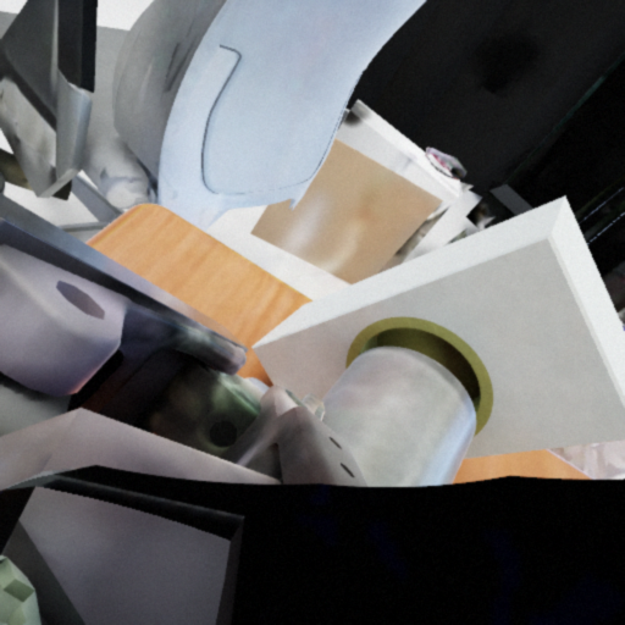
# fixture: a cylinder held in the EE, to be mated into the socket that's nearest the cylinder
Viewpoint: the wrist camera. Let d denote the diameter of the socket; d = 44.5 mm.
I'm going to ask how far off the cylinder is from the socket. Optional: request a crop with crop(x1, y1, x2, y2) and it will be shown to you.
crop(250, 300, 530, 580)
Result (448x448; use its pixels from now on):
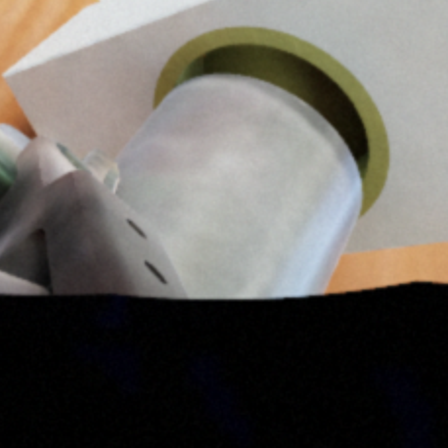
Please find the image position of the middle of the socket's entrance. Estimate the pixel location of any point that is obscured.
x=262, y=136
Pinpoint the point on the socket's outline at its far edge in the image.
x=224, y=200
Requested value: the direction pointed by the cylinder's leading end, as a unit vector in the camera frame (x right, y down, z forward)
[0.52, -0.48, 0.71]
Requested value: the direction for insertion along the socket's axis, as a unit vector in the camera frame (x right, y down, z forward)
[0.48, -0.41, 0.77]
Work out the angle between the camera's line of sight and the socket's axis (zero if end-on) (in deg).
38°
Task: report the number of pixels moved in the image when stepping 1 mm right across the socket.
4.8
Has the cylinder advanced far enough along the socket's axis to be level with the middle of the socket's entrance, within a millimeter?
No
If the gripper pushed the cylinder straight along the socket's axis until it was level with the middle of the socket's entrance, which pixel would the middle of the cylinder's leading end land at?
x=274, y=128
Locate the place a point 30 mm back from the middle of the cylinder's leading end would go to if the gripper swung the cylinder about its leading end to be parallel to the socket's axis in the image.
x=192, y=264
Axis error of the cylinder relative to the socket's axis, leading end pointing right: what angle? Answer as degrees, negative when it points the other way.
1
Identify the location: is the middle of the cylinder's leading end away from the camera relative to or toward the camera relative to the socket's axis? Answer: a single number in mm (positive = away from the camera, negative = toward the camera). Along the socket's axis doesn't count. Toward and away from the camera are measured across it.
-3.3
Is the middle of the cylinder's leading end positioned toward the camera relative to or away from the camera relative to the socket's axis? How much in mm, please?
Toward, 3.3 mm
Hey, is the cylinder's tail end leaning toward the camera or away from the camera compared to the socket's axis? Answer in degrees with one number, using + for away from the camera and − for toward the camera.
6
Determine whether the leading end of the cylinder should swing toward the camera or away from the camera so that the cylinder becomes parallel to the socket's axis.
Away
